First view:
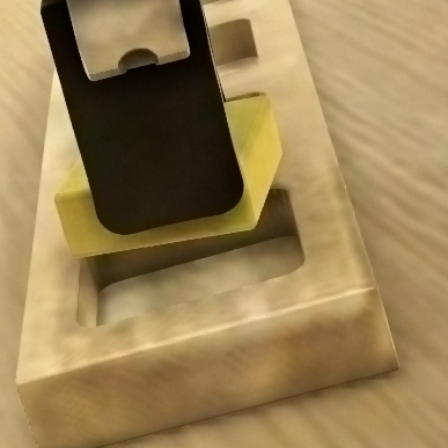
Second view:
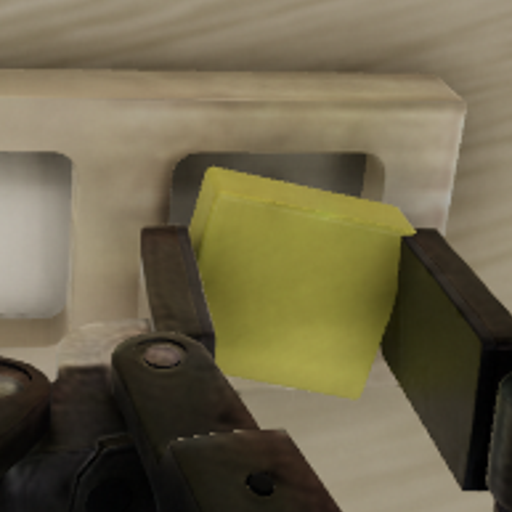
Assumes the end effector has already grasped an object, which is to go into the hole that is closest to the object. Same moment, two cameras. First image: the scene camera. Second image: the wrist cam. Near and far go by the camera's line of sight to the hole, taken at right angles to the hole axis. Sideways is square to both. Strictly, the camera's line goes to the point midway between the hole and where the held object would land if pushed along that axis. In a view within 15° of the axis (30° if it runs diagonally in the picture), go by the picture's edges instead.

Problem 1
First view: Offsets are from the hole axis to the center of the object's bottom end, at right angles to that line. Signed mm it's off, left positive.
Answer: -1 mm

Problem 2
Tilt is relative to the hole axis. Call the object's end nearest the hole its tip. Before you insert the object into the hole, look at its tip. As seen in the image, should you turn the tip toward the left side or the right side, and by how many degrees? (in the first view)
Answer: The right side, 2.5 degrees

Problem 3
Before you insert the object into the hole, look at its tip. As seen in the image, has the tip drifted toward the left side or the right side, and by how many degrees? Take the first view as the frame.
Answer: The left side, 2.5 degrees

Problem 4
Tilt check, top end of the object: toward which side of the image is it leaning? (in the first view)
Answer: Right

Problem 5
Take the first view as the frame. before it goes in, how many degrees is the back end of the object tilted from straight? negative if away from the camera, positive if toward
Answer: -2.1°

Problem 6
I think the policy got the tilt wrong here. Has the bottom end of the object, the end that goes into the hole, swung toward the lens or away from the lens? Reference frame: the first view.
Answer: toward

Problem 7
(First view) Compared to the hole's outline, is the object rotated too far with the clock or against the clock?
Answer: with

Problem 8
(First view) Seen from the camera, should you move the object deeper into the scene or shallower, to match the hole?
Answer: Shallower

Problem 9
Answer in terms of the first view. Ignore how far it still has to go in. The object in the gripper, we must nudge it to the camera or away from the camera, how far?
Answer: To the camera, 1 mm.
